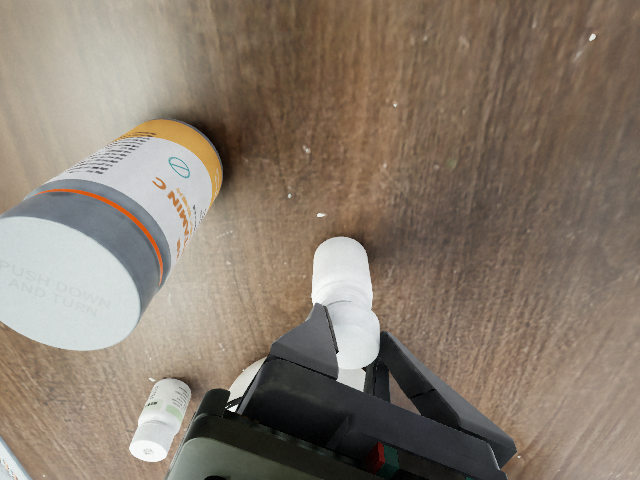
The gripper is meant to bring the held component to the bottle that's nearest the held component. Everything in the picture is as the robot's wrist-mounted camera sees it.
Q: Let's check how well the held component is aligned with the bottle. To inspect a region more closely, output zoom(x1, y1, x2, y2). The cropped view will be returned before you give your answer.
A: zoom(290, 260, 410, 380)
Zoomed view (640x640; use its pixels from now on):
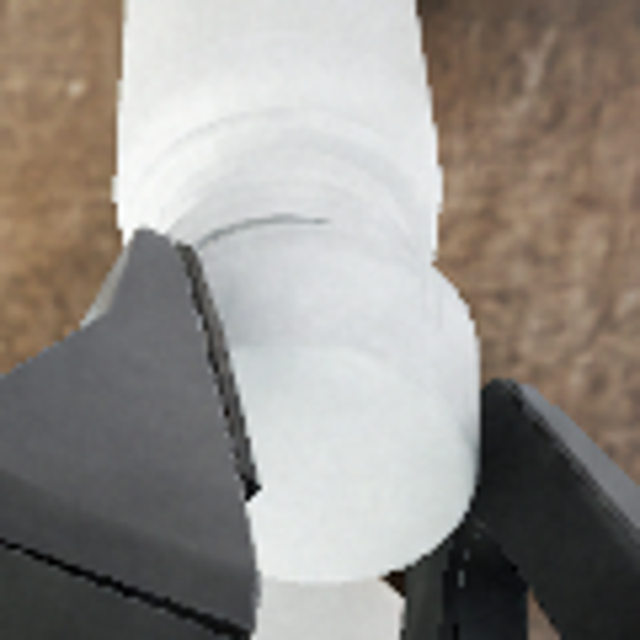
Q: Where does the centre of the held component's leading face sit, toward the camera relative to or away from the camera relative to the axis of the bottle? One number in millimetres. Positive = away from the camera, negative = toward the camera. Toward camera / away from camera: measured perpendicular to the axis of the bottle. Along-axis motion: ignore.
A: 0.0
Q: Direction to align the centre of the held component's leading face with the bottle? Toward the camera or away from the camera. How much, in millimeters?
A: 0.0 mm
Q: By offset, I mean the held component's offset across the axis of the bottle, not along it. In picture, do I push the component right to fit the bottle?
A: No
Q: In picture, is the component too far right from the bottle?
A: Yes
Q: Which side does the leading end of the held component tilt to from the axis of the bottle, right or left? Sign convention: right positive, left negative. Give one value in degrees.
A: 5
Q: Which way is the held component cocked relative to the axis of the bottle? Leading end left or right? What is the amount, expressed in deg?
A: right, 5°
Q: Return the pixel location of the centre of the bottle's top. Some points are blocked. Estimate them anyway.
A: (283, 320)
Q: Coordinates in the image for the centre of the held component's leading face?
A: (313, 346)
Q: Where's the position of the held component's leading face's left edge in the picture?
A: (152, 341)
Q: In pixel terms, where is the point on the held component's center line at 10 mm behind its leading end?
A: (306, 427)
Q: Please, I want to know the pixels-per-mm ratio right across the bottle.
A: 10.8
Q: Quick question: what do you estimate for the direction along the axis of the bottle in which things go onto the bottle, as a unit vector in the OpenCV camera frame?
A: [0.02, -0.52, 0.86]
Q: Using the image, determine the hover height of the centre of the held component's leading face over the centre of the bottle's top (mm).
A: 3.6 mm
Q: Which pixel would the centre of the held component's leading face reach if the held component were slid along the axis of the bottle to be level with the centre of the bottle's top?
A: (311, 318)
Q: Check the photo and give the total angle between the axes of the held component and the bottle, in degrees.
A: 5°
